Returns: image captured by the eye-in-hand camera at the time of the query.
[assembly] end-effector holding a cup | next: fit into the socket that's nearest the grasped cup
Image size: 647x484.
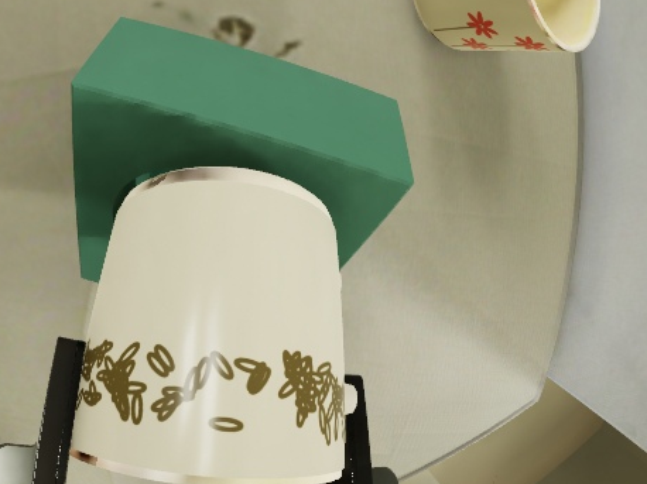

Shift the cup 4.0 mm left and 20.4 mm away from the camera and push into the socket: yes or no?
No. Tilt the cup's rear end 7° left and 10° toward the camera, pivoting on its leading end. Then make that move, and slide it straight in.
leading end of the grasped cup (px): (226, 219)
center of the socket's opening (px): (208, 238)
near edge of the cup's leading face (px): (243, 163)
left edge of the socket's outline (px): (112, 216)
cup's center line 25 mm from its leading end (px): (219, 303)
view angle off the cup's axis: 63°
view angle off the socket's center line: 56°
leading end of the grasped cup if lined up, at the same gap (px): (205, 253)
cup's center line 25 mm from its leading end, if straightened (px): (209, 295)
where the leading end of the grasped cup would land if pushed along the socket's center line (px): (229, 203)
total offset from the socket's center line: 20.7 mm
